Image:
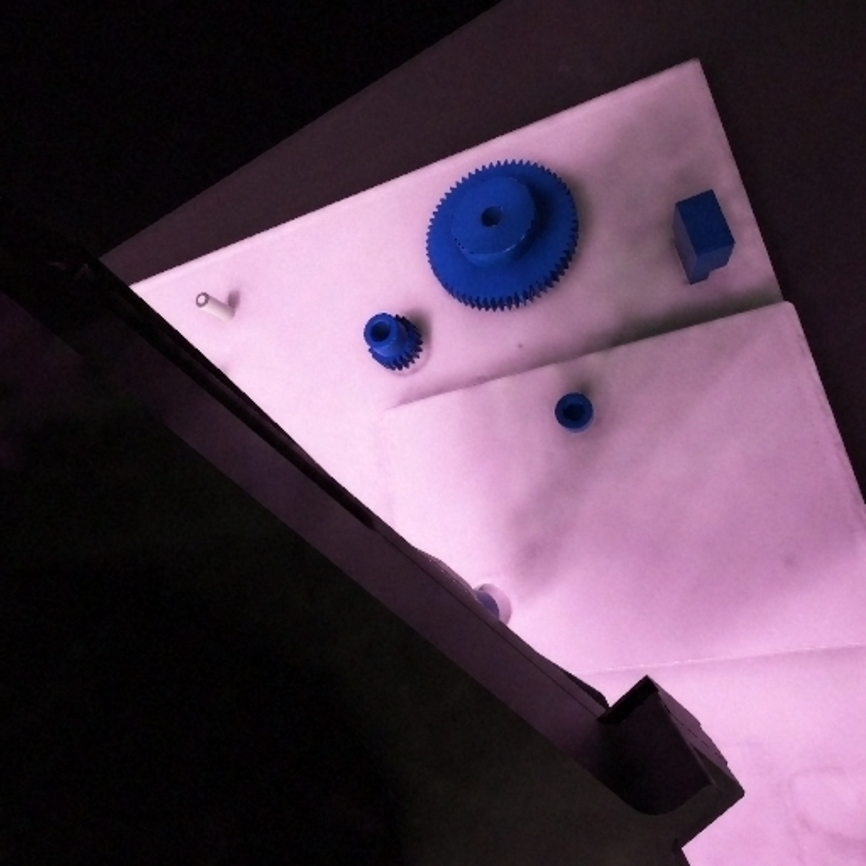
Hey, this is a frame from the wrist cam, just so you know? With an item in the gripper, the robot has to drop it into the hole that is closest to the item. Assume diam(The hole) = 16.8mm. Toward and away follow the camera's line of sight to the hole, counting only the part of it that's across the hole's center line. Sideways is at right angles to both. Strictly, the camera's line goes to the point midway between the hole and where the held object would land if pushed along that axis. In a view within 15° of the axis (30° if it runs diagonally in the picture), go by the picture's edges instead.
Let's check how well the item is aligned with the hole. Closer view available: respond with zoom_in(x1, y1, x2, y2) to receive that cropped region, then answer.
zoom_in(390, 530, 560, 700)
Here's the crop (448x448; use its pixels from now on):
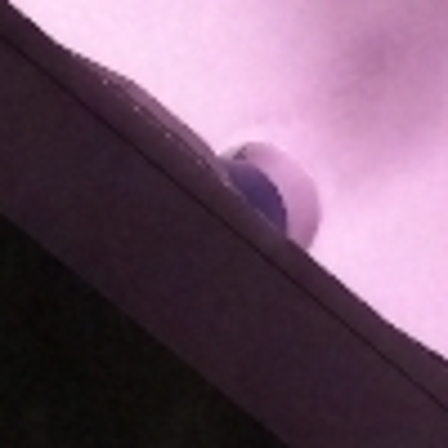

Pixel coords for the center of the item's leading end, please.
x=227, y=227

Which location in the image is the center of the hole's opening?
x=257, y=206

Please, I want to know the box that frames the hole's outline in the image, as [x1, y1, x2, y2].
[197, 142, 319, 272]

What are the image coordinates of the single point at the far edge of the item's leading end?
x=173, y=258

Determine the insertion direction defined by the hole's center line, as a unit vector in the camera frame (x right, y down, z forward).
[0.33, 0.17, 0.93]

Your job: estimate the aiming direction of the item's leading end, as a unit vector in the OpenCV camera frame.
[0.47, 0.29, 0.83]

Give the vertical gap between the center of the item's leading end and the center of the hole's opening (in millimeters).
27.4 mm

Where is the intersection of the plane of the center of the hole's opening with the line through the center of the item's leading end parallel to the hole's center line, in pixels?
x=279, y=198

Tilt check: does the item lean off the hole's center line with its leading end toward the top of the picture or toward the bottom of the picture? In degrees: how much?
Can't tell exactly from this view: somewhere between 7 degrees down and 40 degrees down. A closer look or another angle would help.

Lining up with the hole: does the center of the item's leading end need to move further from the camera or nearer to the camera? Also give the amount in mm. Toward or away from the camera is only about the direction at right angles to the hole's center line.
further, 3.2 mm

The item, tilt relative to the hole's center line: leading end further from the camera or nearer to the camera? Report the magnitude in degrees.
Can't tell exactly from this view: somewhere between 10 degrees nearer and 24 degrees further. A closer look or another angle would help.

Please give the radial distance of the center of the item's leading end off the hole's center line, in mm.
3.3 mm
